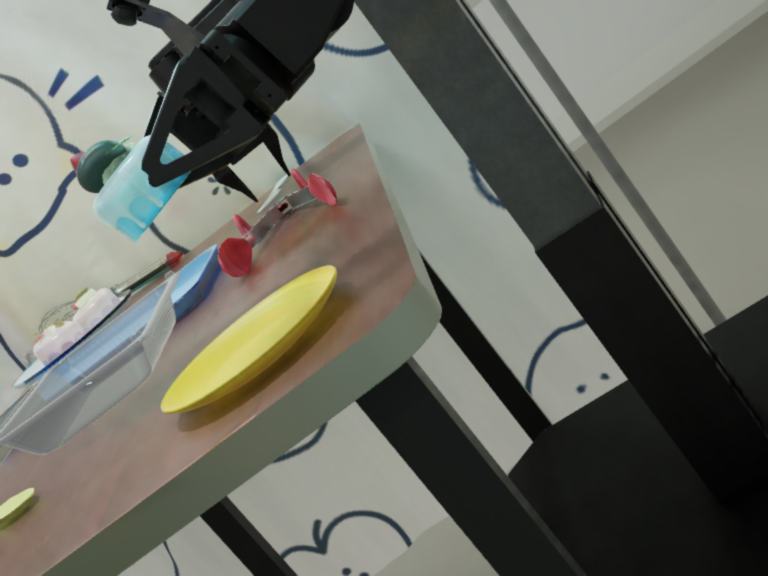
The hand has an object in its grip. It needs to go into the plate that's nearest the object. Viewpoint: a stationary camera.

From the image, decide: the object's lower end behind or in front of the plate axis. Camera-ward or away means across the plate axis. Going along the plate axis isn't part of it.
Behind
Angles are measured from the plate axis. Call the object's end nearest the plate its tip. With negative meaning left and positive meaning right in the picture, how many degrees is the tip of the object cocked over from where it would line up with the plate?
13°
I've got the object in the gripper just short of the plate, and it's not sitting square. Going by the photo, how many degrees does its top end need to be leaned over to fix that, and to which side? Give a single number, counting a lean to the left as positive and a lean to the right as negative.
-13°
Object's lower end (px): (164, 203)
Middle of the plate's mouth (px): (248, 335)
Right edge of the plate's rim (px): (330, 267)
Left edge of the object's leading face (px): (134, 243)
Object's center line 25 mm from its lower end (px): (134, 180)
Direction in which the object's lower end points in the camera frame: [0.77, 0.60, 0.24]
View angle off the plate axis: 79°
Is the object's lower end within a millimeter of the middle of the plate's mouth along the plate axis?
No
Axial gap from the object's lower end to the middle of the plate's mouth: 0.1024 m
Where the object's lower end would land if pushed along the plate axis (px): (261, 319)
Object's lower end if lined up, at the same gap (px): (148, 217)
